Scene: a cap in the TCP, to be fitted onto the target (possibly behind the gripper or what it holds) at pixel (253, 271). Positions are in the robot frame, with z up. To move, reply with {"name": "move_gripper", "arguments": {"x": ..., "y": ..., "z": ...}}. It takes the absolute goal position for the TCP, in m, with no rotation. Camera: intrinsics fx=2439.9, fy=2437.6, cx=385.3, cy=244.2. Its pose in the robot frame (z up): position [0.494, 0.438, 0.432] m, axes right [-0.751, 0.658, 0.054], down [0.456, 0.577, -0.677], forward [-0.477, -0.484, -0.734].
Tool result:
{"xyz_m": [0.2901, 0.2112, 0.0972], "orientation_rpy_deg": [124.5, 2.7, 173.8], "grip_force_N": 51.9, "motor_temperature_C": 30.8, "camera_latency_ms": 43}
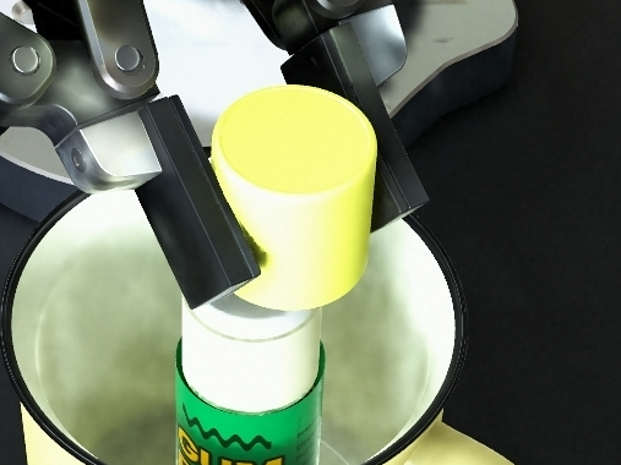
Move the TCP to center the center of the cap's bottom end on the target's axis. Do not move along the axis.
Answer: {"name": "move_gripper", "arguments": {"x": 0.2956, "y": 0.2076, "z": 0.0972}}
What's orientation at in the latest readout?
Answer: [124.5, 2.7, 173.8]
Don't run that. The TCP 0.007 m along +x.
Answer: {"name": "move_gripper", "arguments": {"x": 0.2971, "y": 0.2112, "z": 0.0972}}
